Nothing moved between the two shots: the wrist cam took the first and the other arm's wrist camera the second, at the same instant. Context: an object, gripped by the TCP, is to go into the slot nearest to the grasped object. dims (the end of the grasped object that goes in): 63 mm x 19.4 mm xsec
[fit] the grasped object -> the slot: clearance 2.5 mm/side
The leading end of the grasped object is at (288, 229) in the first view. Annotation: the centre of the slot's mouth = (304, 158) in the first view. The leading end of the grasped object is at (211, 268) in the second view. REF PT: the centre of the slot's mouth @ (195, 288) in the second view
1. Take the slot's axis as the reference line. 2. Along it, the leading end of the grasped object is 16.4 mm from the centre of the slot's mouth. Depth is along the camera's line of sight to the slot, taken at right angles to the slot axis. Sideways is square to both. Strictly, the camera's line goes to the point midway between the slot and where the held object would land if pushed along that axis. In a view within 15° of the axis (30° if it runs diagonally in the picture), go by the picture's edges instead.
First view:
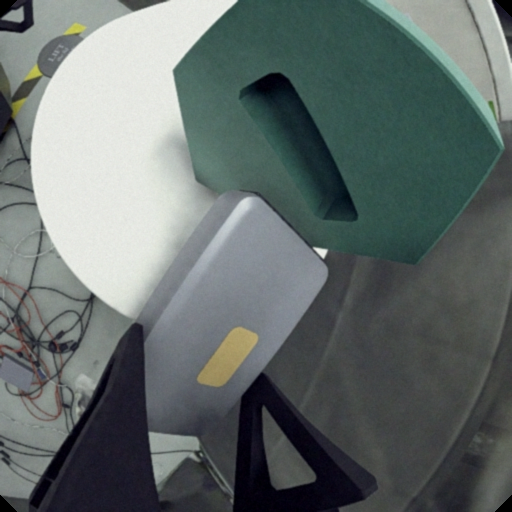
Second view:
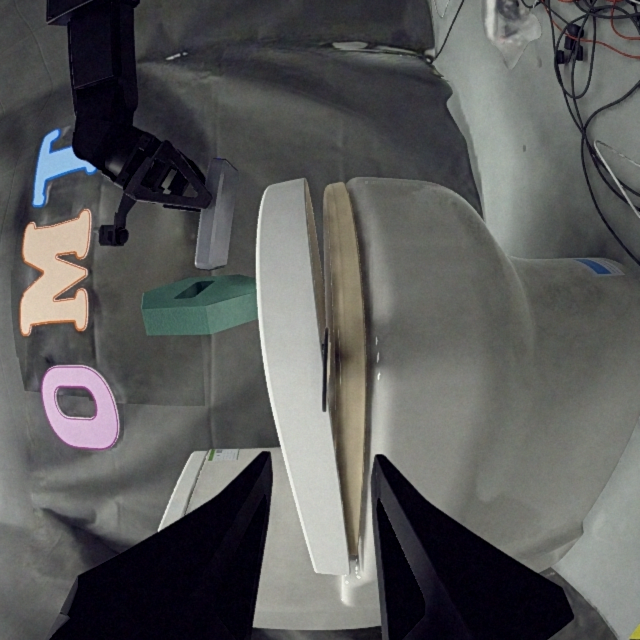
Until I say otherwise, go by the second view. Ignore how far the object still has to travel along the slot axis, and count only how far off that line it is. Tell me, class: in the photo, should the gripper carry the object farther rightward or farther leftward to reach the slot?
It should carry it farther leftward.
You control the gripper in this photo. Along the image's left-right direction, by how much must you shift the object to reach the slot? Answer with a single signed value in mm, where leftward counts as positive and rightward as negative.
+20.6 mm
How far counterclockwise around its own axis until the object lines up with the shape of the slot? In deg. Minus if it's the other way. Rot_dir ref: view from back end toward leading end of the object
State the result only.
-1
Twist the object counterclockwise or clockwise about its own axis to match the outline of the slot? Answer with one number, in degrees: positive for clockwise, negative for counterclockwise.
+1
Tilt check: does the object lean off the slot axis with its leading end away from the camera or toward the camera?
toward
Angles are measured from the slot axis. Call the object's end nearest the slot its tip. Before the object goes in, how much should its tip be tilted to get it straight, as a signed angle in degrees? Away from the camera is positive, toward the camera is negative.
+4°
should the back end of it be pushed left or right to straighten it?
left
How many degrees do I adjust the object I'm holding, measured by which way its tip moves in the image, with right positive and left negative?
13°
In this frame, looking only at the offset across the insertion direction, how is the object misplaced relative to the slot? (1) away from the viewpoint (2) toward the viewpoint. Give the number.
1
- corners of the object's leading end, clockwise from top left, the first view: (238, 187), (258, 190), (329, 264), (308, 255)
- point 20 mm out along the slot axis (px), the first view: (277, 192)
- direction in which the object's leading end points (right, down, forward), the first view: [0.57, -0.82, 0.07]
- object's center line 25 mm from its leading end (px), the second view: (213, 246)
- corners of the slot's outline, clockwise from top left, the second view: (171, 299), (197, 281), (216, 280), (193, 297)
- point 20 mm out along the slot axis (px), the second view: (192, 270)
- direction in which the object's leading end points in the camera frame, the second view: [-0.15, 0.97, 0.22]
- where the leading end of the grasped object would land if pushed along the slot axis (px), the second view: (213, 282)
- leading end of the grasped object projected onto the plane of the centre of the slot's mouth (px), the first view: (306, 203)
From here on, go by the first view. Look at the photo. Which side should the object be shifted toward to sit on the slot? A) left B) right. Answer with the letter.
A
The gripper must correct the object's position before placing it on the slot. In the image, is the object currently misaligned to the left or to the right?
To the right
